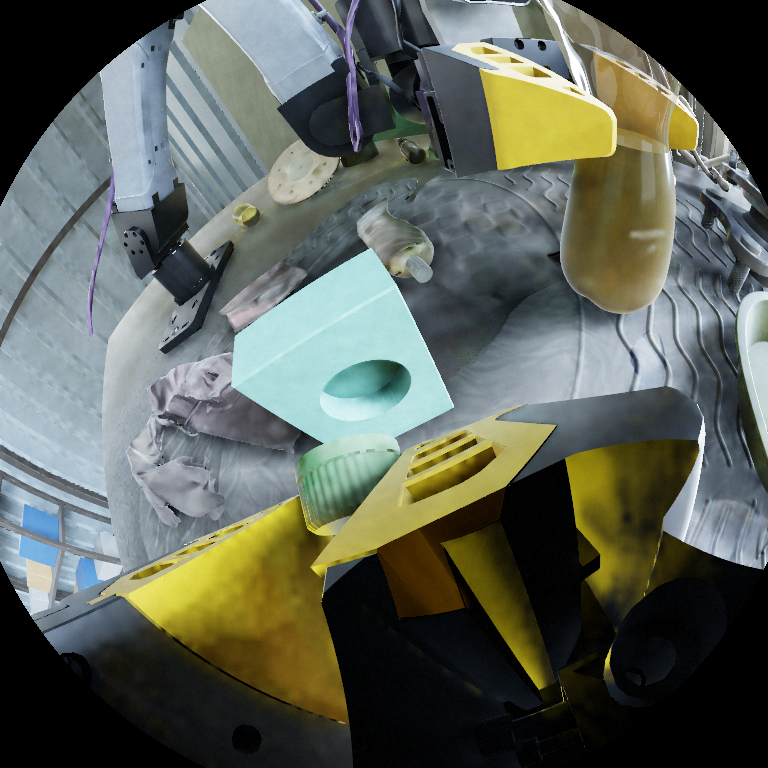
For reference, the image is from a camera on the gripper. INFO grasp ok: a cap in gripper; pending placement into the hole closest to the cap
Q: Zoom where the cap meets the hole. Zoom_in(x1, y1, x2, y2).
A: zoom_in(170, 300, 480, 610)
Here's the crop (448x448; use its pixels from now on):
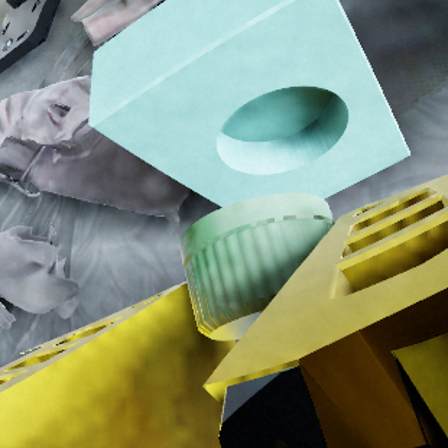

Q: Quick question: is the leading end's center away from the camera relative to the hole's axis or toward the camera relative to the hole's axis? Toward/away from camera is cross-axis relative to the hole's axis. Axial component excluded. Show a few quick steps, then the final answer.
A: Leading end at [255, 232], hole at [284, 135]
Gap along the axis ≈ 22.0 mm
Pushed straight in, it lands at [231, 140]
Its miss has a component of 10.0 px toward the camera
Scale that way ≈ 2.74 px/mm
Offset = 10.0 / 2.74 = 3.6 mm
Final answer: toward

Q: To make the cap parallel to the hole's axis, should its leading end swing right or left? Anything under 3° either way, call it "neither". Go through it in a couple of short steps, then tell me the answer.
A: Leading end at [255, 232]
10 mm back along its center line: [270, 282]
If it were straight, that would be at [269, 282]
The difference has a component of 0.8 px right
At about 5.67 px/mm, that's 0.8 / 5.67 = 0.1 mm
Its tail end leans asin(0.1 / 10) = 1° that way, so its leading end points left
Final answer: neither
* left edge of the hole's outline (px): [218, 154]
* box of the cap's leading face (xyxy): [179, 192, 328, 262]
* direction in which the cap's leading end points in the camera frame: [-0.32, -0.77, 0.55]
